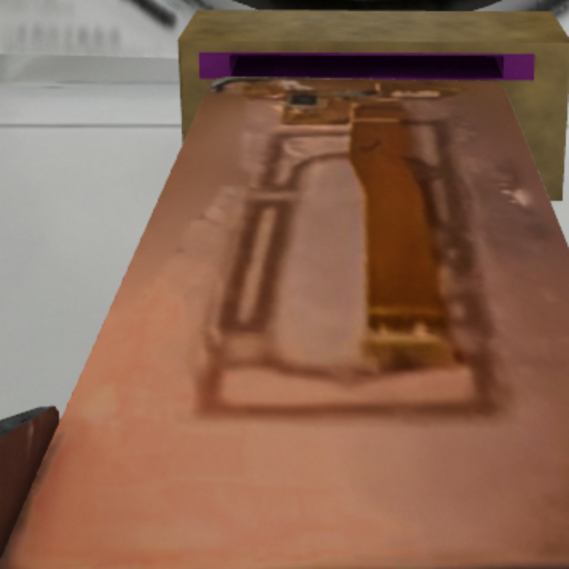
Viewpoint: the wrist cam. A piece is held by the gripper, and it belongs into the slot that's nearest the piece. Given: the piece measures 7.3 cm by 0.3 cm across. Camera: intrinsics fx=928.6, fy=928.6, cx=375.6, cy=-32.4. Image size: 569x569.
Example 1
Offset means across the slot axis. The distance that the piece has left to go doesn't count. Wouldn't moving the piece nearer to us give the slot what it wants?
No
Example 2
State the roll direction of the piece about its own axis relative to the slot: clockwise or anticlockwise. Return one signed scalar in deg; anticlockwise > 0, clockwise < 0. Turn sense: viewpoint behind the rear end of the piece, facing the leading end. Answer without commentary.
-1
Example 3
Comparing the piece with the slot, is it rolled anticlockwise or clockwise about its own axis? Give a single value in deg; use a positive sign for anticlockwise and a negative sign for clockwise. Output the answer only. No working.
-1
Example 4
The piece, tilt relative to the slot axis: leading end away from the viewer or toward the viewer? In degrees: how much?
0 degrees
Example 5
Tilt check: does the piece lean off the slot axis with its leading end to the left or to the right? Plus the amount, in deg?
0 degrees
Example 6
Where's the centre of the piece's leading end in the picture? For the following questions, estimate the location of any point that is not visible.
(357, 83)
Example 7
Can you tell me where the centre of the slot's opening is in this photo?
(366, 66)
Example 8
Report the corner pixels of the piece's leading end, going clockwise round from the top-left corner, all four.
(220, 75), (494, 80), (493, 92), (221, 86)
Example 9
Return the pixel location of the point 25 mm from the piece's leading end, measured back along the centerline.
(357, 124)
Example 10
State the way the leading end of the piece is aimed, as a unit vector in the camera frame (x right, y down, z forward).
[-0.01, -0.24, 0.97]
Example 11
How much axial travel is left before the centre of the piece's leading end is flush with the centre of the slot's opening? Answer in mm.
25.3 mm
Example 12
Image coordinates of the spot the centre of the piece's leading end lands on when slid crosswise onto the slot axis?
(366, 100)
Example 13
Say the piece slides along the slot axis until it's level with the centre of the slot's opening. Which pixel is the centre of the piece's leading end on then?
(359, 51)
